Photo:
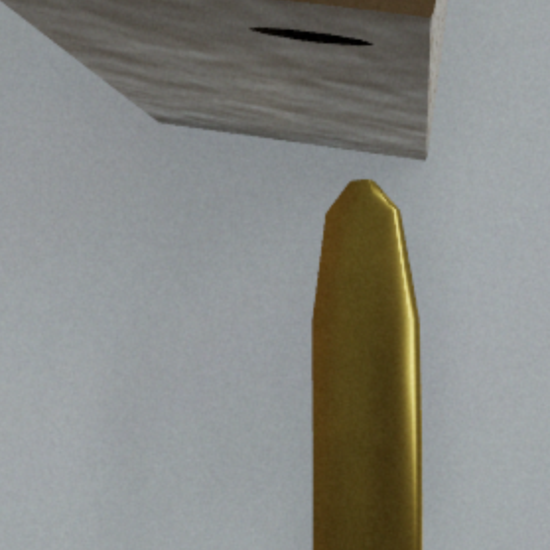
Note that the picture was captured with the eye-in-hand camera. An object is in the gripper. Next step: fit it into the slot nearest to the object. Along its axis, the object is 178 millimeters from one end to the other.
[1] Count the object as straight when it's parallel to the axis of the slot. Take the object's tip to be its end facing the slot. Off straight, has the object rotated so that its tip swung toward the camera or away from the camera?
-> Away from the camera
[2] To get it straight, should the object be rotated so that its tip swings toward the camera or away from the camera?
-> Toward the camera
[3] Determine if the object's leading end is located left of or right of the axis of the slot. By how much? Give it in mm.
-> right, 4.5 mm
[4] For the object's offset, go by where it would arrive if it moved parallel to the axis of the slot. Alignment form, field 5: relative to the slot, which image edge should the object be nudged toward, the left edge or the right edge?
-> Left edge
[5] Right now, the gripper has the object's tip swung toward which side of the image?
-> Left
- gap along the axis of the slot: 7.4 mm
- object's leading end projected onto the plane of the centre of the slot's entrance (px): (378, 71)
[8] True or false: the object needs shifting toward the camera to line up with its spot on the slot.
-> True
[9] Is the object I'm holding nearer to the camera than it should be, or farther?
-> It's farther than it should be.
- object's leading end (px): (361, 181)
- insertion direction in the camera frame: [0.17, -0.97, 0.15]
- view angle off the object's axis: 81 deg
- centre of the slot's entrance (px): (311, 36)
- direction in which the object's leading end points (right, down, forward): [-0.01, -0.98, 0.21]
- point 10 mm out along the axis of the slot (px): (283, 200)
